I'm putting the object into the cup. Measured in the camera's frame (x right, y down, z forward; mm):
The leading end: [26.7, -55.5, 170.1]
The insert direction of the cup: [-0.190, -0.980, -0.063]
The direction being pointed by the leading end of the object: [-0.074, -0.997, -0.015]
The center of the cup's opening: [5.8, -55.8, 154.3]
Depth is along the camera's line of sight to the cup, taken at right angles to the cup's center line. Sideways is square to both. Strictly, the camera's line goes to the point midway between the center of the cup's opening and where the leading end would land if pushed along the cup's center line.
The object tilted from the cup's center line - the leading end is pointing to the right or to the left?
right
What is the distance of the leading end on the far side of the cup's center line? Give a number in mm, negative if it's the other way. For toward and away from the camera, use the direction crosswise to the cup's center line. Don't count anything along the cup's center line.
+18.5
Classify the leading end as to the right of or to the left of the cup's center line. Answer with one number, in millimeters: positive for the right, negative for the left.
+17.7
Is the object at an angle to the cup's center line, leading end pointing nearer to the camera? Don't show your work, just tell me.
no
